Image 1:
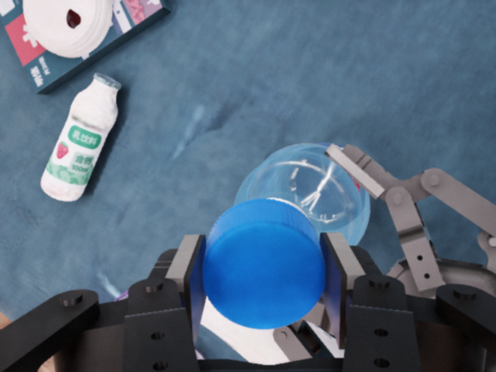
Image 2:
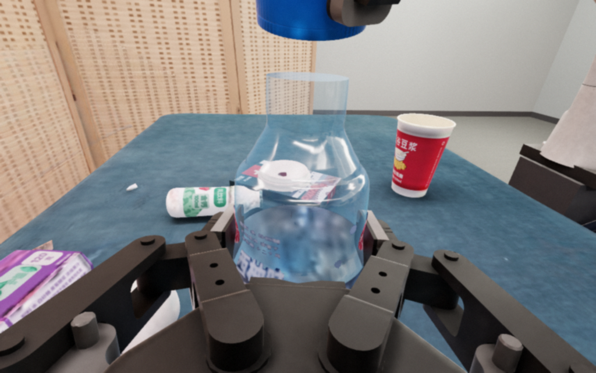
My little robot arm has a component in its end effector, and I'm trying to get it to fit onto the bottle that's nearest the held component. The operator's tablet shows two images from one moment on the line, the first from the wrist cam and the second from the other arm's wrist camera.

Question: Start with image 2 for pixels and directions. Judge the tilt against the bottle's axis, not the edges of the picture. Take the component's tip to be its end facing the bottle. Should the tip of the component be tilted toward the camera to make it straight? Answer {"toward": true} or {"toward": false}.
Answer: {"toward": true}
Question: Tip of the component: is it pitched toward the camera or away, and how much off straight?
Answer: Away, 18.9°
